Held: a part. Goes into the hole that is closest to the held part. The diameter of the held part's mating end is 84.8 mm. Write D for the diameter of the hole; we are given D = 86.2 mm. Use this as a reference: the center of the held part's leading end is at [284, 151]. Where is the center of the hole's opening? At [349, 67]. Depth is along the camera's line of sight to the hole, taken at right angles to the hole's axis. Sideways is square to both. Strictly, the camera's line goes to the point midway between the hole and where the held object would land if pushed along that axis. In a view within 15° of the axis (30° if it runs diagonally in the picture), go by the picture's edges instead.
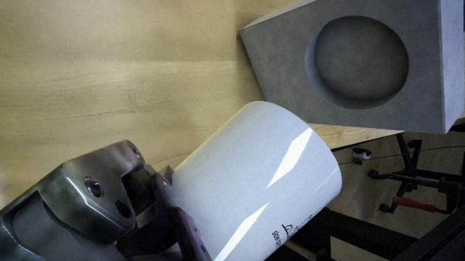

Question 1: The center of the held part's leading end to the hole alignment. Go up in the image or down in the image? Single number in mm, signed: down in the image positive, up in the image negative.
-14.1
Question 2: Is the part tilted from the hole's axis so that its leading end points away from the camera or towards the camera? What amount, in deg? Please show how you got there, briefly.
Leading end at [284, 151]
50 mm back along its center line: [231, 198]
If it were straight, that would be at [234, 198]
The difference has a component of 2.2 px away from the camera
At about 0.48 px/mm, that's 2.2 / 0.48 = 4.6 mm
Its rear end leans asin(4.6 / 50) = 5° that way, so its leading end points towards the camera
=> 5° towards
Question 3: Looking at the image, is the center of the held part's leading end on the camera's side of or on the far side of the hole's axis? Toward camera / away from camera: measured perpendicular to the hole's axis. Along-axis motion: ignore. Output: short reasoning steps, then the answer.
Leading end at [284, 151], hole at [349, 67]
Gap along the axis ≈ 111.9 mm
Pushed straight in, it lands at [368, 72]
Its miss has a component of 8.3 px towards the camera
Scale that way ≈ 1.14 px/mm
Offset = 8.3 / 1.14 = 7.3 mm
=> camera's side
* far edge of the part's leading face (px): [265, 166]
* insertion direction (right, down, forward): [0.74, -0.59, 0.31]
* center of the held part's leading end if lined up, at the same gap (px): [265, 141]
